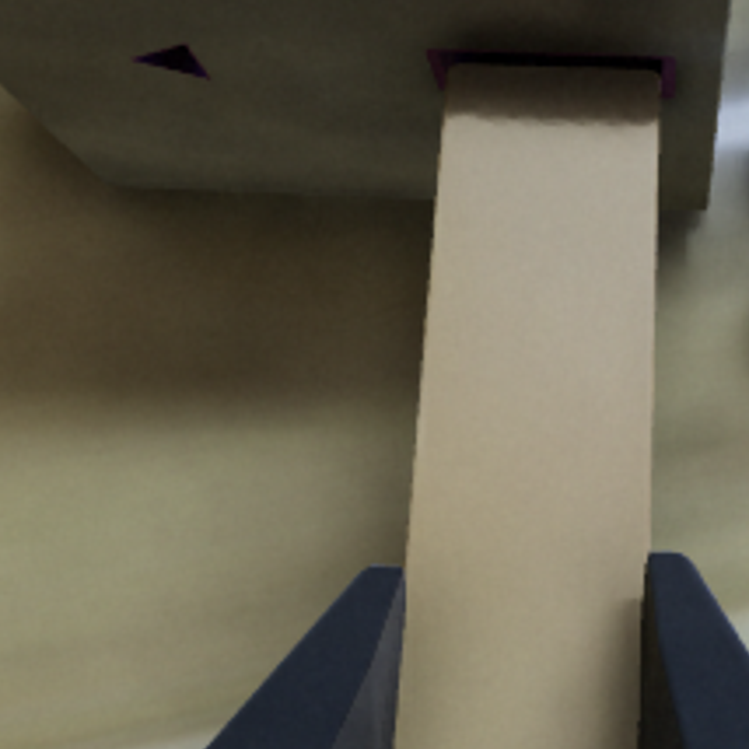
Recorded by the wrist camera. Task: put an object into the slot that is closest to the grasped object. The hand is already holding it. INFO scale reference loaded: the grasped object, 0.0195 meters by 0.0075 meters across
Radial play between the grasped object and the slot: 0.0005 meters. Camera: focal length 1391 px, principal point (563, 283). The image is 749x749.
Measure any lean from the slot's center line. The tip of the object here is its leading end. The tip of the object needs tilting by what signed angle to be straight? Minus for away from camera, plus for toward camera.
+5°
